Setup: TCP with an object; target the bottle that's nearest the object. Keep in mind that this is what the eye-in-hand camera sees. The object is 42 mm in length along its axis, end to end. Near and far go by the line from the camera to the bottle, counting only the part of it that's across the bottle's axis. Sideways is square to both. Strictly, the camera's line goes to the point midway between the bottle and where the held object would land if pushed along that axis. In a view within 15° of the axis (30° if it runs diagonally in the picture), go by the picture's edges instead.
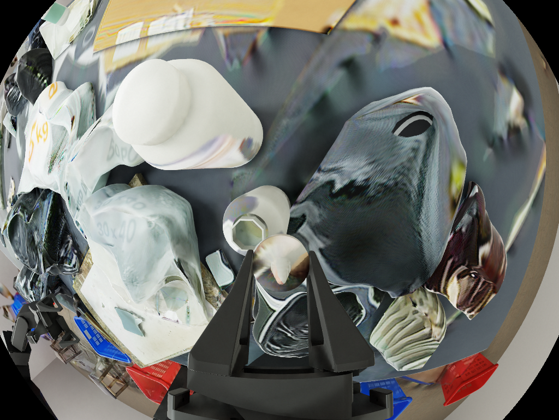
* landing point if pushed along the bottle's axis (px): (284, 241)
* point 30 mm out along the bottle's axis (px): (237, 248)
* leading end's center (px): (280, 260)
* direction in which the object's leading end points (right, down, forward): [0.00, -0.02, 1.00]
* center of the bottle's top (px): (247, 235)
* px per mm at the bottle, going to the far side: 1.1
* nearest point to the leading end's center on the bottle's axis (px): (235, 251)
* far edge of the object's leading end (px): (269, 282)
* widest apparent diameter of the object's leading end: 54 px
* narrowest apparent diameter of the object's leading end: 51 px
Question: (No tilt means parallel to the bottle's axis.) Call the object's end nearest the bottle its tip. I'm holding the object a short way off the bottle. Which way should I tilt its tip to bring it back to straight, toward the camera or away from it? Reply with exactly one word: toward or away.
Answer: toward
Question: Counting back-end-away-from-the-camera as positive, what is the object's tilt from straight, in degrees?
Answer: -12 degrees
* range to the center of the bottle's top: 18.4 cm
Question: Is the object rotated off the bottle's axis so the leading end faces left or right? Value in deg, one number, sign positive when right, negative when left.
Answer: 0
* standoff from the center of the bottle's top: 36.4 mm
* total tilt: 12°
